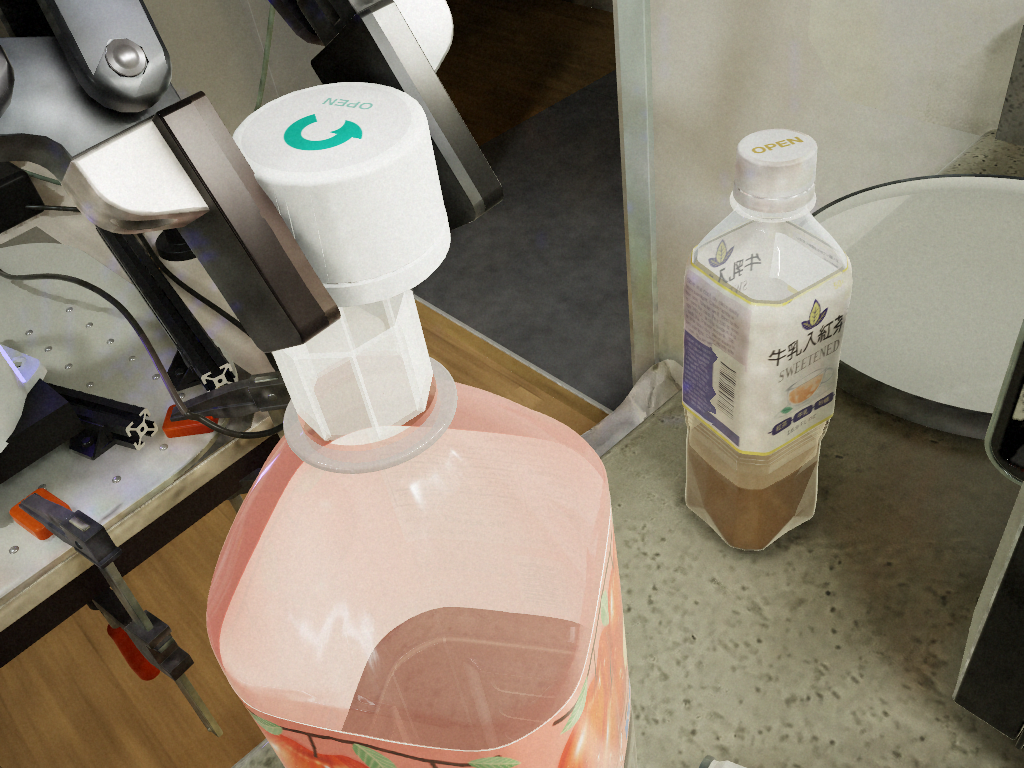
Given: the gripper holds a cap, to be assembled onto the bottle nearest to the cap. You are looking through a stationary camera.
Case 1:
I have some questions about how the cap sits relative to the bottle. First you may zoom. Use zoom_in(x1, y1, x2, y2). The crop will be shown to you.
zoom_in(240, 110, 640, 510)
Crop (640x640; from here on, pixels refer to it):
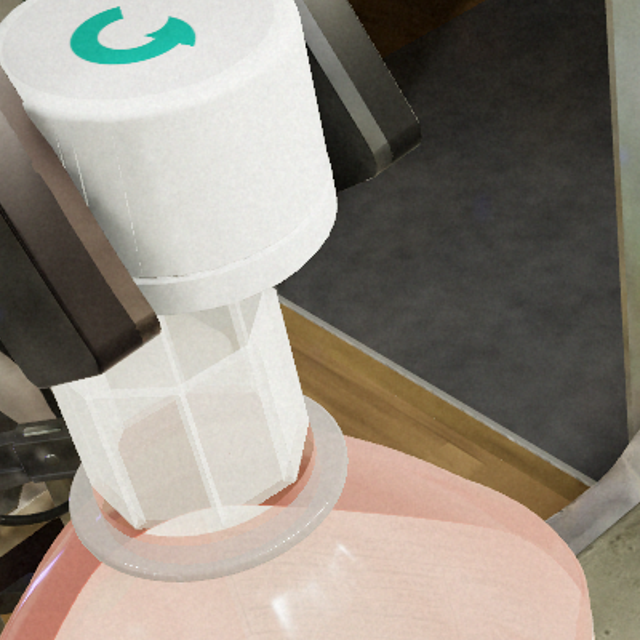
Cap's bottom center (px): (189, 221)
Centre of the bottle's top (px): (157, 322)
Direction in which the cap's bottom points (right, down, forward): [0.09, 0.70, 0.71]
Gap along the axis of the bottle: 10 mm
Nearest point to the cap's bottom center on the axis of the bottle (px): (134, 250)
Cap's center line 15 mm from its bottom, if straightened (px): (153, 95)
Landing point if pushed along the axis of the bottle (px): (209, 293)
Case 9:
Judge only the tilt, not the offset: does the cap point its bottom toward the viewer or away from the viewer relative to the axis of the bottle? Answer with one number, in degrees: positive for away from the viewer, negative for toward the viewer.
3.8
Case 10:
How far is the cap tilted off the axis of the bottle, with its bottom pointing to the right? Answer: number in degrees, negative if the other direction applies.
-1.0
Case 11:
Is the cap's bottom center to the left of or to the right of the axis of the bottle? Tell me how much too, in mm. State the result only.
Right, 6 mm
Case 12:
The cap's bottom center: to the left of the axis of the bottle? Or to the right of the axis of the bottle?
Right
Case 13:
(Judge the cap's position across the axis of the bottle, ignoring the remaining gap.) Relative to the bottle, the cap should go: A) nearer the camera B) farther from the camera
A
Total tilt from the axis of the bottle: 4.0°
